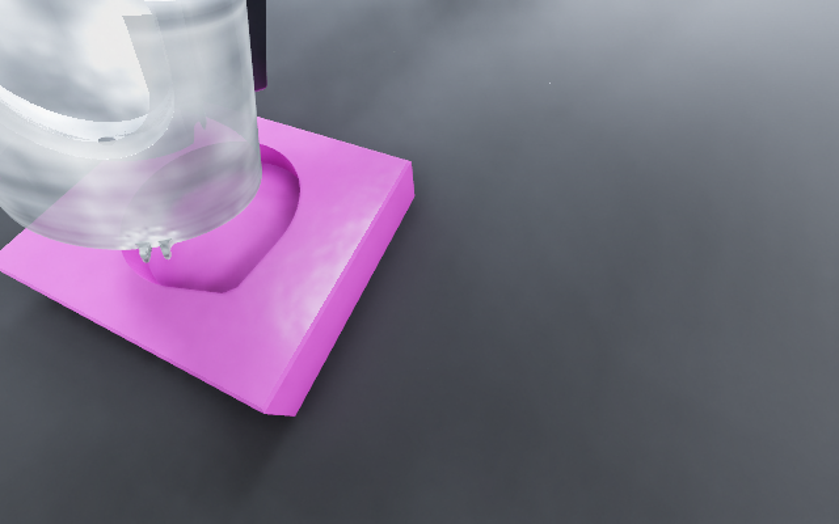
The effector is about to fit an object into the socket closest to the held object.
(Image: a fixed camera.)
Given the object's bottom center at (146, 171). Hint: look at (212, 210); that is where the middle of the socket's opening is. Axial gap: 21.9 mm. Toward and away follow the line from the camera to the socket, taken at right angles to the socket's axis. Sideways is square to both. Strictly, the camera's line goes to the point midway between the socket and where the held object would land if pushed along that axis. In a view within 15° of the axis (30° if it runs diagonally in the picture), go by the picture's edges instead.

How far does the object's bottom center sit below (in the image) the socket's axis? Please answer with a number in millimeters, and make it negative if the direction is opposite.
4.7
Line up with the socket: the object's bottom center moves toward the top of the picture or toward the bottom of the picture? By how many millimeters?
4.7 mm up
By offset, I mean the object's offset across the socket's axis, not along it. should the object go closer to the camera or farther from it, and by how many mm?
closer to the camera, 1.4 mm
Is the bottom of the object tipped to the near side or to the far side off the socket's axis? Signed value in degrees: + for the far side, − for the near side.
10
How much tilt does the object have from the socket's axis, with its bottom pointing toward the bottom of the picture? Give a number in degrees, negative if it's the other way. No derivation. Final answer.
20
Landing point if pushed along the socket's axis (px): (198, 217)
